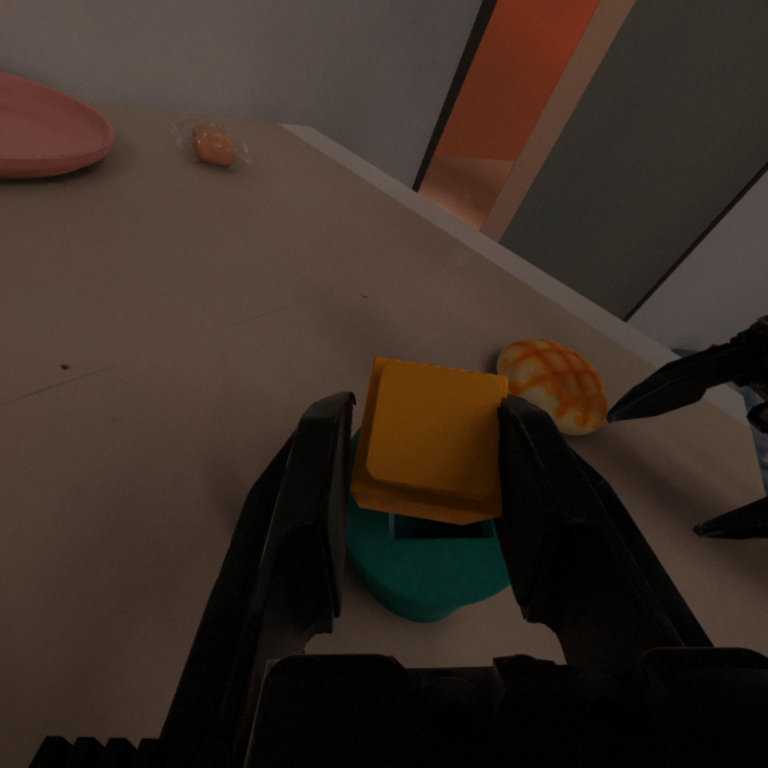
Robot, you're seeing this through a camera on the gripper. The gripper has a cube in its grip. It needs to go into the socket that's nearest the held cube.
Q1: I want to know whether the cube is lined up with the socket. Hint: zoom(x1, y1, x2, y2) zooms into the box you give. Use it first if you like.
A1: zoom(300, 330, 550, 580)
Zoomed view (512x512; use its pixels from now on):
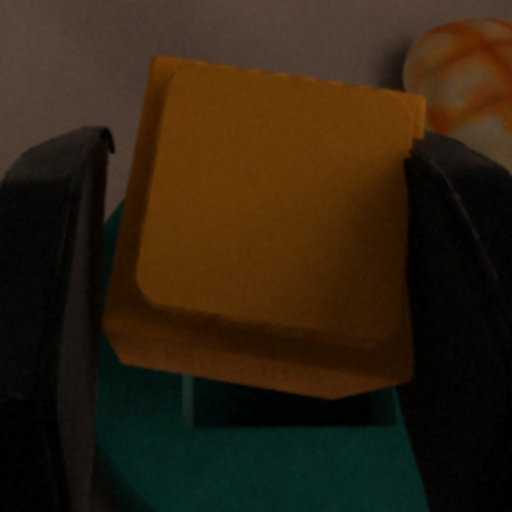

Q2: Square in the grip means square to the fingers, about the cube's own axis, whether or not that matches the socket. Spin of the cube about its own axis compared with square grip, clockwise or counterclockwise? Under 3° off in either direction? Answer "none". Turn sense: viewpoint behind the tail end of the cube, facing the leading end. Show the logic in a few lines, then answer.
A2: Across its leading end, its midline runs from (138,255) to (345,290)
Square in the fingers, that would run from (136,272) to (345,273)
So it's rolled about 9° clockwise
Answer: Clockwise

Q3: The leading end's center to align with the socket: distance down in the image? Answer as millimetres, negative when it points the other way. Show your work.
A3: Leading end at (241,272), socket at (282,320)
Gap along the axis ≈ 15.9 mm
Pushed straight in, it lands at (242,301)
Its miss has a component of 19.3 px up in the image
Scale that way ≈ 5.94 px/mm
Offset = 19.3 / 5.94 = 3.2 mm
Answer: 3.2

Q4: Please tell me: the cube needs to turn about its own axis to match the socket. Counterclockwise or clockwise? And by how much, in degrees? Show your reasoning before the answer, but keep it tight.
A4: Across its leading end, its midline runs from (138,255) to (345,290)
Matched to the socket, that would run from (136,272) to (345,273)
So it's rolled about 9° clockwise
Answer: 9° counterclockwise

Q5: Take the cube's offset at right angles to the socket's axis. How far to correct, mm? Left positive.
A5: -6.4 mm

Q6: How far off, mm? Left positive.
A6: 6.4 mm

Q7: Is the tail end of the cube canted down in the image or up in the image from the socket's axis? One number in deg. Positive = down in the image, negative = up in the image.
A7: 7

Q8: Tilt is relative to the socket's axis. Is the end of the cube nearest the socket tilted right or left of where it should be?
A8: left

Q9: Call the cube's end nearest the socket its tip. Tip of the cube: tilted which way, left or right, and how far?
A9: 6° to the left
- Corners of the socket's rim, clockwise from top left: (182,228), (372,223), (397,426), (182,427)
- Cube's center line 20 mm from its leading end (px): (255,243)
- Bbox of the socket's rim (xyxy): [182, 223, 397, 427]
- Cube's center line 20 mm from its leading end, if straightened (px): (238,225)
